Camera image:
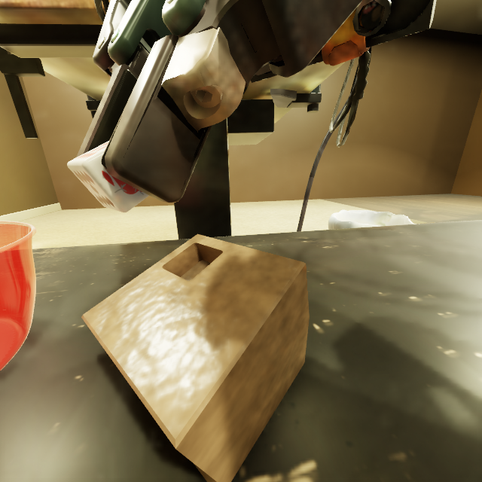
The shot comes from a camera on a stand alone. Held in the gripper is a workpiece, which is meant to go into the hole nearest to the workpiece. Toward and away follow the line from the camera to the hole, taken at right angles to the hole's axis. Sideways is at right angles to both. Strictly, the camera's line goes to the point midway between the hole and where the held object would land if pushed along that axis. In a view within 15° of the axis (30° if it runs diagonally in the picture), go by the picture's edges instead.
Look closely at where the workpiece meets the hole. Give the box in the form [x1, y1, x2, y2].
[50, 110, 290, 350]
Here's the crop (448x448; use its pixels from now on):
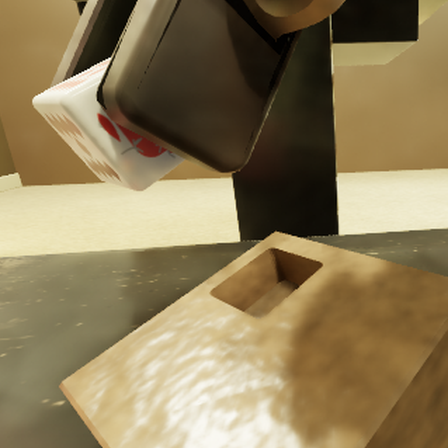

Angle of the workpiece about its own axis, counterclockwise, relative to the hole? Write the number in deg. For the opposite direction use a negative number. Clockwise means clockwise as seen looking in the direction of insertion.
0

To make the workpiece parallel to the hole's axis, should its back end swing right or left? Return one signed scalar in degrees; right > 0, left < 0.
9

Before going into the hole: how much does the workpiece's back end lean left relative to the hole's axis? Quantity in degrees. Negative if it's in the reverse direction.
9

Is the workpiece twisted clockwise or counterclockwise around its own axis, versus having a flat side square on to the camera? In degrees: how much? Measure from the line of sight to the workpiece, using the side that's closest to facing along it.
counterclockwise, 18°

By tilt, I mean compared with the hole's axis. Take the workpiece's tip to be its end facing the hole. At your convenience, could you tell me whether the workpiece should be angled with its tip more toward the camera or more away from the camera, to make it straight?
Toward

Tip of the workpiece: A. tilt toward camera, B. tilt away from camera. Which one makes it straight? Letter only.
A

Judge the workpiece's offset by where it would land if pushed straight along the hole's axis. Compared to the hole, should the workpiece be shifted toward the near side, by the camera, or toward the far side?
Toward the near side, 7.8 mm.

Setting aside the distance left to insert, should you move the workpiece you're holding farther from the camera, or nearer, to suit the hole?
Nearer

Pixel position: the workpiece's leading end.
(159, 161)

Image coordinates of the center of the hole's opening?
(266, 278)

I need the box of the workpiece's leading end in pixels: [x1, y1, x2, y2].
[102, 135, 217, 196]

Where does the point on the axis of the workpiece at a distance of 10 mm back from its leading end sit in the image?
(119, 108)

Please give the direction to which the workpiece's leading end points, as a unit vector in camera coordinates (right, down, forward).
[0.31, 0.71, 0.64]

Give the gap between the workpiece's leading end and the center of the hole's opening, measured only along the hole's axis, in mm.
26.3 mm

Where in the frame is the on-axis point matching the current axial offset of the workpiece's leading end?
(212, 154)

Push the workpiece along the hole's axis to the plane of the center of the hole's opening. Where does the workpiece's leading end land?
(219, 278)

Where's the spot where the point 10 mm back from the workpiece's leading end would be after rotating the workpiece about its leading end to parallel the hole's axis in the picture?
(129, 103)
